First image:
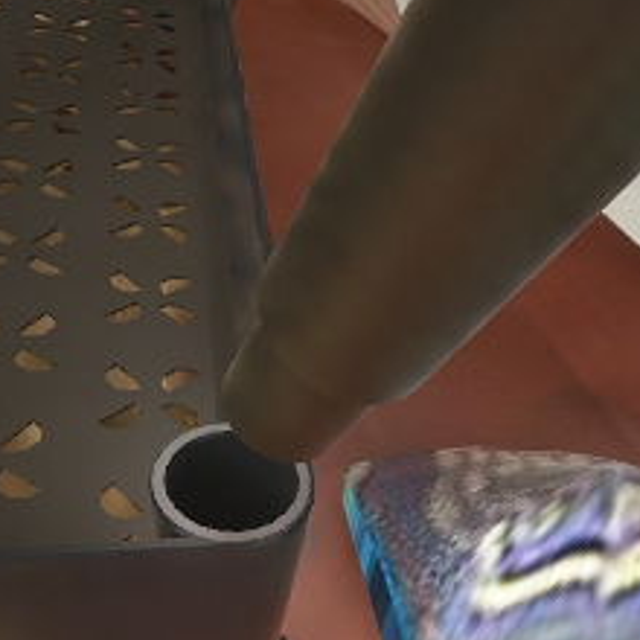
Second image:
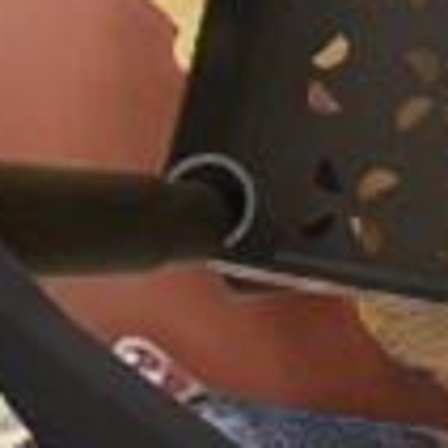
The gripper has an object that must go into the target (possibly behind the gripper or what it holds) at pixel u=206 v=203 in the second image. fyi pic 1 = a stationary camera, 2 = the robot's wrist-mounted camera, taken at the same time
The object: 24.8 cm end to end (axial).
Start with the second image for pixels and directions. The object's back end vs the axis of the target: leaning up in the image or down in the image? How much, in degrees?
7° down

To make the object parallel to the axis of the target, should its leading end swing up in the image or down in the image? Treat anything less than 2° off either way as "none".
Down

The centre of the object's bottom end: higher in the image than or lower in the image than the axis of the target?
Lower

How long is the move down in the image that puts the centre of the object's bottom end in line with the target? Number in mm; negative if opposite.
-5

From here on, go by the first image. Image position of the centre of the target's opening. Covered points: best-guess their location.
[233, 478]

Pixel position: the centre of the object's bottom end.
[283, 406]

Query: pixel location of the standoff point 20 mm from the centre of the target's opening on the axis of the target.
[242, 340]

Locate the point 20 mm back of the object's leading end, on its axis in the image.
[362, 303]

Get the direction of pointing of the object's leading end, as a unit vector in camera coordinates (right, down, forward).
[-0.46, 0.38, 0.80]

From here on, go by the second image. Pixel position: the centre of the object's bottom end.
[196, 223]

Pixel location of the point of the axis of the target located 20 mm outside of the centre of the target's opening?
[179, 180]

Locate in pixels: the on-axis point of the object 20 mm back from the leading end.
[124, 222]

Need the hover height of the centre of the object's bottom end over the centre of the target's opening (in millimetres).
10

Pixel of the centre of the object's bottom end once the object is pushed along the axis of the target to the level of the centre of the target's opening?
[208, 233]

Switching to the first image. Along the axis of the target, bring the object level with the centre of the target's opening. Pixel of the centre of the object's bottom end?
[275, 465]
